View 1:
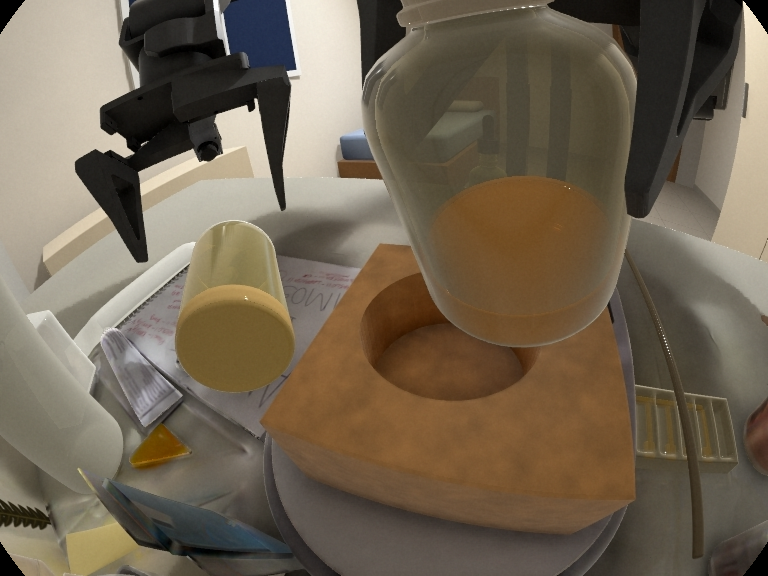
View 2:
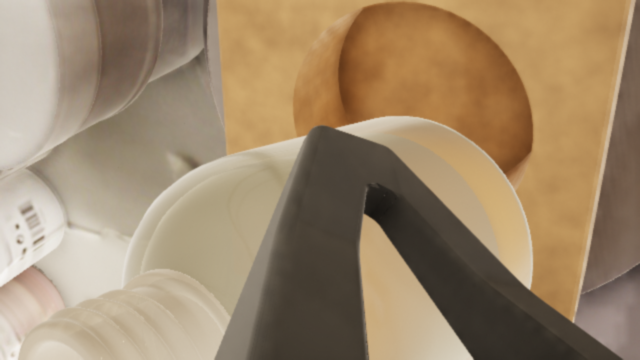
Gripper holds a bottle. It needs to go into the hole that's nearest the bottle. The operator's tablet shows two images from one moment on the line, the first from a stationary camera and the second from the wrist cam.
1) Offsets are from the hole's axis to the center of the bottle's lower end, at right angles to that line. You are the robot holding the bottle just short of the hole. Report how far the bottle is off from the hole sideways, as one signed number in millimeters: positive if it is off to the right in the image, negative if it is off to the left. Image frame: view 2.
+9 mm
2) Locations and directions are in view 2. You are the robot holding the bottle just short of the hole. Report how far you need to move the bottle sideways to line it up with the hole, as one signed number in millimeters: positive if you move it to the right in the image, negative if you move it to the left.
-9 mm
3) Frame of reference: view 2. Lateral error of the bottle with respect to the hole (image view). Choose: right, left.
Right
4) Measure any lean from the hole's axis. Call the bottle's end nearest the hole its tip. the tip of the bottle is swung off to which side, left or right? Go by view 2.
right
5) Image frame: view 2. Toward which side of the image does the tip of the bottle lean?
Right
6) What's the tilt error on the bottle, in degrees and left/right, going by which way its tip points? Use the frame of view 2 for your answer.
14° right
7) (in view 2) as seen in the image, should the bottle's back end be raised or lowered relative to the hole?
it should be lowered.
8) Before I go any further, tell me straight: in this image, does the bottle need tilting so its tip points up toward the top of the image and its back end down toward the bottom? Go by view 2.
Yes
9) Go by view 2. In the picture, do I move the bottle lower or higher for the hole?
Move it higher in the picture.
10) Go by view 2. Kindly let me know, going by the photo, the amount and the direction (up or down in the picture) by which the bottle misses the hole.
Down, 19 mm
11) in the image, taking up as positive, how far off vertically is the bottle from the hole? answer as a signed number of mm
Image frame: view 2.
-19 mm
